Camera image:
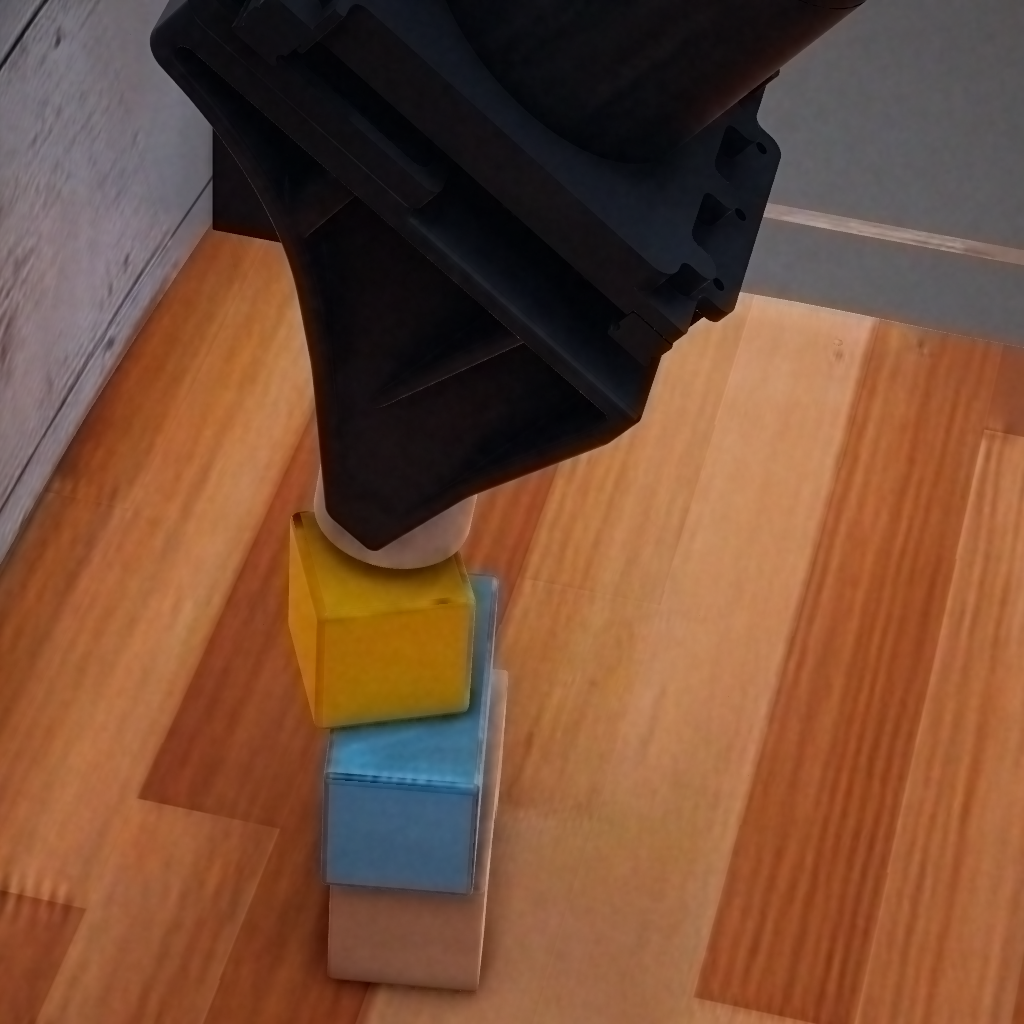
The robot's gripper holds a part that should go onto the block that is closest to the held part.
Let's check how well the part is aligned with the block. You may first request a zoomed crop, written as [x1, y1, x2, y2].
[140, 370, 550, 780]
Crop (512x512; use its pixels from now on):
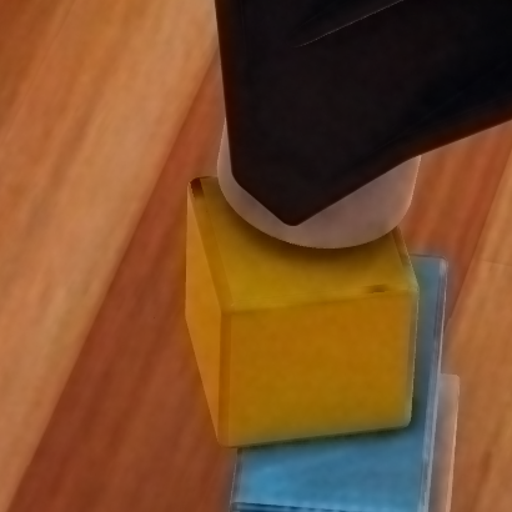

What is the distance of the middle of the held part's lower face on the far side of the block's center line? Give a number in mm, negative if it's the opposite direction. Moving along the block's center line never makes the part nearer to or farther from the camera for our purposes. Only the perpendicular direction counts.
5.7

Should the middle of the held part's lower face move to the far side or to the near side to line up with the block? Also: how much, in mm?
Near side, 5.7 mm

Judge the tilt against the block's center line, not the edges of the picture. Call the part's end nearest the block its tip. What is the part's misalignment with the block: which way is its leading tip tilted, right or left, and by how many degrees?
Left, 6 degrees

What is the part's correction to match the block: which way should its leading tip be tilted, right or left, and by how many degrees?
Right, 6 degrees

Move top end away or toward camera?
away

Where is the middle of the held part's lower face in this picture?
(314, 183)

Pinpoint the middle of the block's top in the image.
(302, 229)

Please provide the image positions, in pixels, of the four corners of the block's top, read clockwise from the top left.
(186, 174), (378, 153), (421, 286), (223, 308)

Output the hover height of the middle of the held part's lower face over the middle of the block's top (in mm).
4.2 mm

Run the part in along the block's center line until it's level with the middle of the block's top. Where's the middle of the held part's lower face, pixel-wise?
(313, 204)
